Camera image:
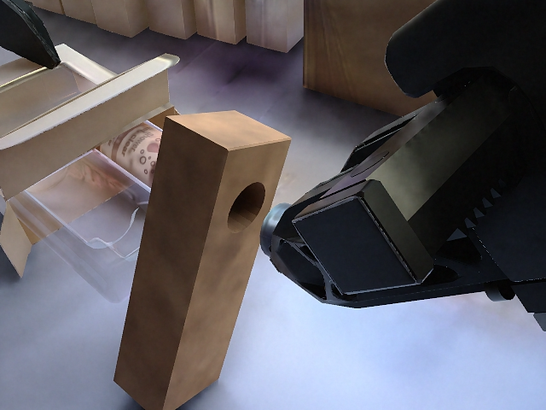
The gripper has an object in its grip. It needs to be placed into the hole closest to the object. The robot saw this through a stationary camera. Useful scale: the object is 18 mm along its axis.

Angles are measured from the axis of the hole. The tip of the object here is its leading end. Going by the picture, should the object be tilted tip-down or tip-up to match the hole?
tip-up
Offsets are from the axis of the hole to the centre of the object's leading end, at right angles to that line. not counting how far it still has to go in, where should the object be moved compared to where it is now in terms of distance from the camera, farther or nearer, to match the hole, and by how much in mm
nearer, 2 mm
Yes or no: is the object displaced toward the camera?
No
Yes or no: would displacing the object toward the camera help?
Yes
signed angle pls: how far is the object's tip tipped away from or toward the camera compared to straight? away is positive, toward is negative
+13°
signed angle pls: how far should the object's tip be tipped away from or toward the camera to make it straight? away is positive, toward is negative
-13°
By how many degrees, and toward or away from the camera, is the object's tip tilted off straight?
13 degrees, away from the camera.
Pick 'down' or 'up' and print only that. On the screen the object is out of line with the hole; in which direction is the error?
down
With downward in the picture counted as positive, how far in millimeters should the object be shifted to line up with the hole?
-1 mm
